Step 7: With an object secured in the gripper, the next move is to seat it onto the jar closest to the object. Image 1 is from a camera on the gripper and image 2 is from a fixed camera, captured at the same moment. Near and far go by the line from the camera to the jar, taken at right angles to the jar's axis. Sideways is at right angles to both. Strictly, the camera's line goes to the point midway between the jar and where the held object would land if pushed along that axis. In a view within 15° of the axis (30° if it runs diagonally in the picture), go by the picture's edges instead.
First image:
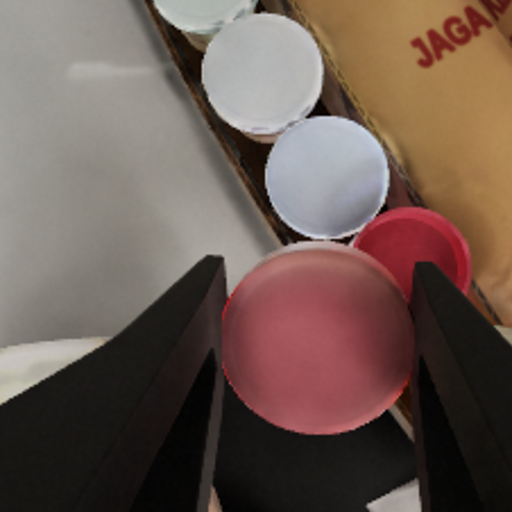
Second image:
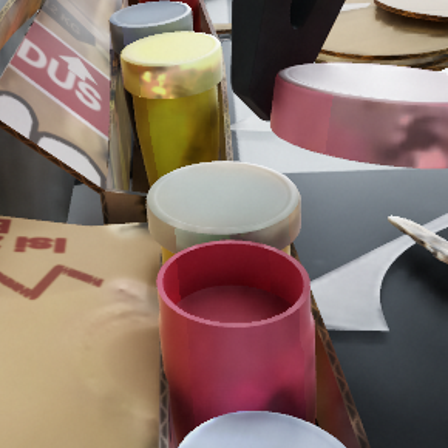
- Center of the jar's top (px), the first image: (411, 267)
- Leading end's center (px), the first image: (318, 331)
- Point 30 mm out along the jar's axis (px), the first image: (437, 254)
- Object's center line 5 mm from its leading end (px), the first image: (318, 339)
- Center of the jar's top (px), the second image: (231, 280)
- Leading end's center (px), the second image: (375, 138)
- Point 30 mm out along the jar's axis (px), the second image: (219, 123)
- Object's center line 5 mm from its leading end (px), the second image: (380, 106)
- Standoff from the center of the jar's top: 25 mm
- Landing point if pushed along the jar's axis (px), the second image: (374, 274)
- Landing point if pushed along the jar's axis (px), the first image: (316, 329)
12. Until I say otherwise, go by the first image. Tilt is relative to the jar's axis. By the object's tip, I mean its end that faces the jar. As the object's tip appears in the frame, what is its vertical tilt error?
Tip tilted up
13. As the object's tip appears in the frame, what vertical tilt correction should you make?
Tip tilted down
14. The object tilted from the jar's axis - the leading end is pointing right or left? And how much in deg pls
2.5° right
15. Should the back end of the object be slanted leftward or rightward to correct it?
It should be slanted rightward.
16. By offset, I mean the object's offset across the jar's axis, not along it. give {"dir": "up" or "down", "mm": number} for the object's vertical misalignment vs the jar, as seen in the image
{"dir": "down", "mm": 12}
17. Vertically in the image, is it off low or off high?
Low
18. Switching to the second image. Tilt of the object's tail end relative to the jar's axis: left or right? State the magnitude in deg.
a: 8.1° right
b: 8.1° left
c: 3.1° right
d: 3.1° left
a
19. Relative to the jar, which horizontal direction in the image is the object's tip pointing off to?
Left
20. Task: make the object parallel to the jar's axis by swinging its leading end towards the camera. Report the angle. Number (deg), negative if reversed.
-11.8
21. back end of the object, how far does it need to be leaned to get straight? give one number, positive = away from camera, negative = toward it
-11.8°
